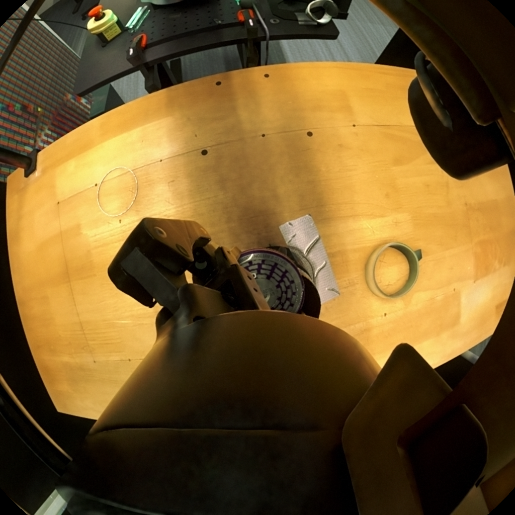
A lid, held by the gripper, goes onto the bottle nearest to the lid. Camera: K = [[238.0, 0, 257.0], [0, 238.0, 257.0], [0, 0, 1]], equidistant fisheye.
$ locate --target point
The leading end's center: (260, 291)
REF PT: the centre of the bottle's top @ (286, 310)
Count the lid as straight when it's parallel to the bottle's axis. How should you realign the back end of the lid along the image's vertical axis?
Tilt it up

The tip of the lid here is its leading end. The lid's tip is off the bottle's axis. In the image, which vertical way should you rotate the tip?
Down

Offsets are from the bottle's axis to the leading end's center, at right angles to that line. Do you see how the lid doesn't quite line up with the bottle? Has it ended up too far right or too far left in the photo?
It's ended up too far left.

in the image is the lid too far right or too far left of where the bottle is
too far left

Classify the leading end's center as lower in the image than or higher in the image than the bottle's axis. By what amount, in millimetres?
19 mm higher

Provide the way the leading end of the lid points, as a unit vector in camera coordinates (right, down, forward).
[-0.02, -0.15, 0.99]

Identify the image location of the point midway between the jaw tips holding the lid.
(261, 287)

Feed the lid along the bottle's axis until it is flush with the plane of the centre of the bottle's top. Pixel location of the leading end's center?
(260, 288)
